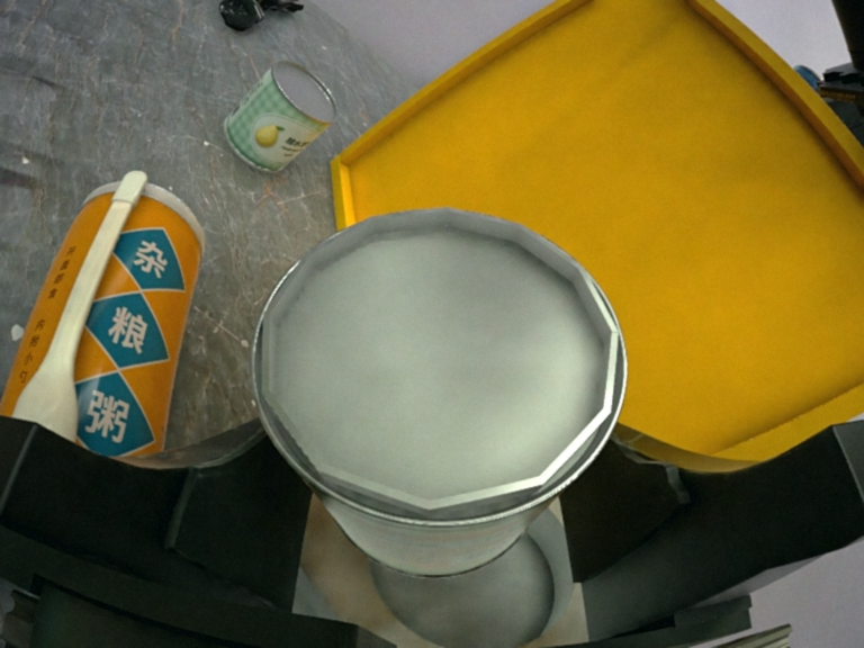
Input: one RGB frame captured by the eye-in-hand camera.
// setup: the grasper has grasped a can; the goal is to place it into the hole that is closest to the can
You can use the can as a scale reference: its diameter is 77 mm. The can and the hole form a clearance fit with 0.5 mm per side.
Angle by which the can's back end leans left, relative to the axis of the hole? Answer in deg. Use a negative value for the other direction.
1

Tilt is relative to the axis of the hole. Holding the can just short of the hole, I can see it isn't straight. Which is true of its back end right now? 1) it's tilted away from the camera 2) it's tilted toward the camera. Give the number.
2

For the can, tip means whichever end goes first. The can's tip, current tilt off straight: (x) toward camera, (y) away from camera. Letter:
y

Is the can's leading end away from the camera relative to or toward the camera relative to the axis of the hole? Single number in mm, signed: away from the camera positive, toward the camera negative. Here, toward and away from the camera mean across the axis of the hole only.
14

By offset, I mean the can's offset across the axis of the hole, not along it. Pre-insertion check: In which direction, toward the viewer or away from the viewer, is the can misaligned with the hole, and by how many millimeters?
Away from the viewer, 14 mm

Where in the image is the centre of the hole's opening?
[476, 553]

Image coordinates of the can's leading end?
[433, 470]

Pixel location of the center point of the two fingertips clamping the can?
[435, 390]

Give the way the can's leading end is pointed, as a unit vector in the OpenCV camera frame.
[-0.01, 0.61, 0.79]

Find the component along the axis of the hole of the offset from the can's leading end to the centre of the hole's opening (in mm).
22 mm

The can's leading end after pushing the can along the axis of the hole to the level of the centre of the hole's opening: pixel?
[424, 504]

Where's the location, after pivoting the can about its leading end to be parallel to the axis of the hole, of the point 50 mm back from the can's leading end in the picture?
[461, 357]

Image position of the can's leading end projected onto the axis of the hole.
[490, 522]

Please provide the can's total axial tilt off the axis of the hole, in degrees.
22°
